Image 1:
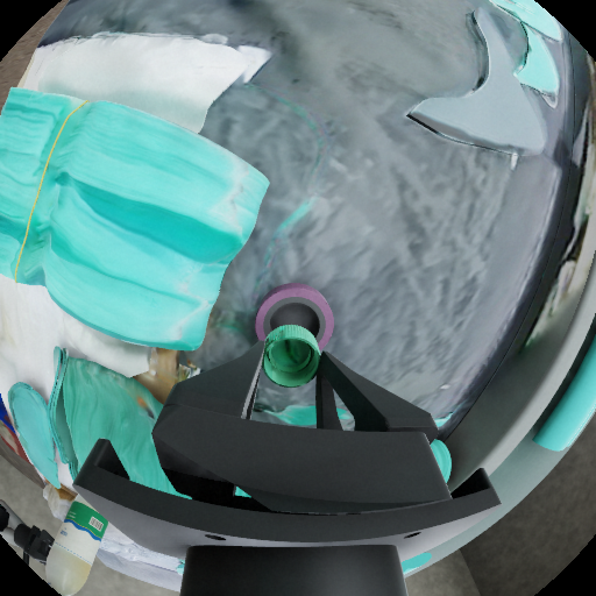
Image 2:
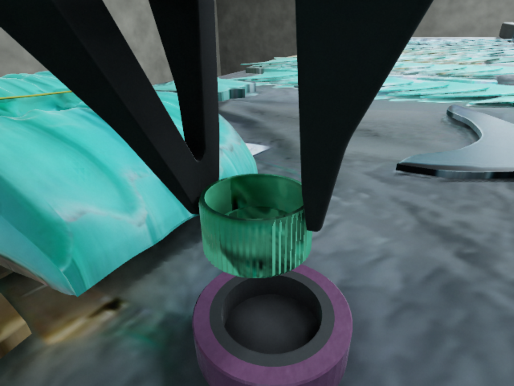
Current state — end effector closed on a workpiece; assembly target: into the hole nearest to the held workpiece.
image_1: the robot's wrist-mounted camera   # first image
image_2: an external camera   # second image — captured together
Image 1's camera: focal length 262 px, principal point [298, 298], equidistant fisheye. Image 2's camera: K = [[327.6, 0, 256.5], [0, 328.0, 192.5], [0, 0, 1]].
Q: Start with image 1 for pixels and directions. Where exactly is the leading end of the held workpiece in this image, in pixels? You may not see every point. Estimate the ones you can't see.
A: [290, 349]
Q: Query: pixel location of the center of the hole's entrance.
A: [294, 326]
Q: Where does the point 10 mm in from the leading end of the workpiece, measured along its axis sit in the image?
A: [290, 357]
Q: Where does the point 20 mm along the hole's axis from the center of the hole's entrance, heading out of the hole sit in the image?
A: [296, 340]
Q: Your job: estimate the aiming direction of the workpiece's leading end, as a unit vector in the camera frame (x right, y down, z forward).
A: [-0.06, -0.25, 0.97]
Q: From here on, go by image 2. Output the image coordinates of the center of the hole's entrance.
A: [271, 309]
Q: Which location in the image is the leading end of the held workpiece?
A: [257, 245]
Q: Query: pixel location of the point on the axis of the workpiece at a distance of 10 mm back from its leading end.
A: [256, 215]
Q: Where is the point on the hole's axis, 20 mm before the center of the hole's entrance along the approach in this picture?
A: [271, 262]
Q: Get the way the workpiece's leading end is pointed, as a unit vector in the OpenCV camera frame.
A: [0.02, 0.91, 0.42]
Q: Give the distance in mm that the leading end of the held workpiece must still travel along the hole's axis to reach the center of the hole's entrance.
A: 27.8 mm
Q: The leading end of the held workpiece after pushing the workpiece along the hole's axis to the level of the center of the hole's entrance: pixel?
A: [258, 312]
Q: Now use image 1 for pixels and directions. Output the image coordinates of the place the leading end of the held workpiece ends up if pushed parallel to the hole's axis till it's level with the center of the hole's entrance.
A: [288, 329]
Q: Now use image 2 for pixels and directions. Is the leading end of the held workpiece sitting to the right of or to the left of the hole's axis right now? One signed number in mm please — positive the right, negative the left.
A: -4.3
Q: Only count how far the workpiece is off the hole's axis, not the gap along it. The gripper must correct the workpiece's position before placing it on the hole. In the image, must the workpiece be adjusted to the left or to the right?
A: To the right
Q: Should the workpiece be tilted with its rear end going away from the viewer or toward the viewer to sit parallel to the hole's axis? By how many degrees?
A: 3° toward
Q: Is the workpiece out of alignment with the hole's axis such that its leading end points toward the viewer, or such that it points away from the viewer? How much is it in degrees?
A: 3° toward
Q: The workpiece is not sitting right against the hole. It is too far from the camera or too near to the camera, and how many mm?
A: Too near to the camera, by 1.6 mm.
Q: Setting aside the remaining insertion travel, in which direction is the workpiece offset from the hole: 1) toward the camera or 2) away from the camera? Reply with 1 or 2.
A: 1
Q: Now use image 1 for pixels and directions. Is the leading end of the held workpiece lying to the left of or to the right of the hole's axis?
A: Left
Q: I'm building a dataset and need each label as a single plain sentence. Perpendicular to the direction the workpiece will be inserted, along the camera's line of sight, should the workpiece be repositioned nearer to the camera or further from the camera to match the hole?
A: It should be repositioned nearer to the camera.
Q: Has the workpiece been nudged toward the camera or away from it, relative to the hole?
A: Away from it
